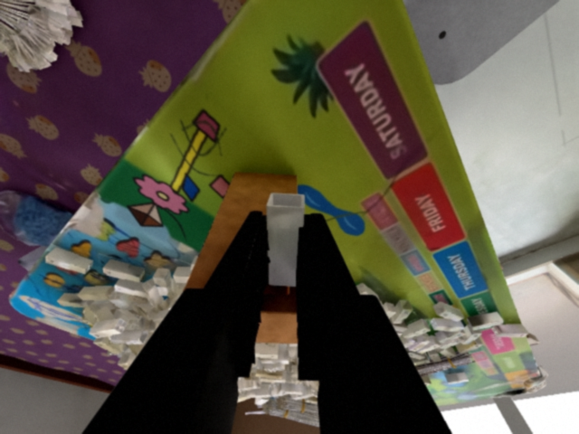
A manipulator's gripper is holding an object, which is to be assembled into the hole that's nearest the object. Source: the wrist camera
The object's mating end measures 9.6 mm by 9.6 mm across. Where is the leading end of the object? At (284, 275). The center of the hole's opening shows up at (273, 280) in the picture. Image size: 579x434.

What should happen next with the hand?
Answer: Tilt the object's back end 12° closer to the camera, pivoting on its leading end. Roll it 3° counterclockwise, as seen from its back end. Shift the object 0.32 cm left. Then guide it straight in.
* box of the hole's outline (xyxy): [256, 267, 289, 295]
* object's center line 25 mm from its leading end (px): (286, 203)
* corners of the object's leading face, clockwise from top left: (271, 266), (298, 267), (297, 286), (268, 284)
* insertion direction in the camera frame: [-0.06, 0.79, 0.61]
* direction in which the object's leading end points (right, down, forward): [-0.04, 0.90, 0.44]
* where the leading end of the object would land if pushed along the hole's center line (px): (283, 281)
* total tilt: 12°
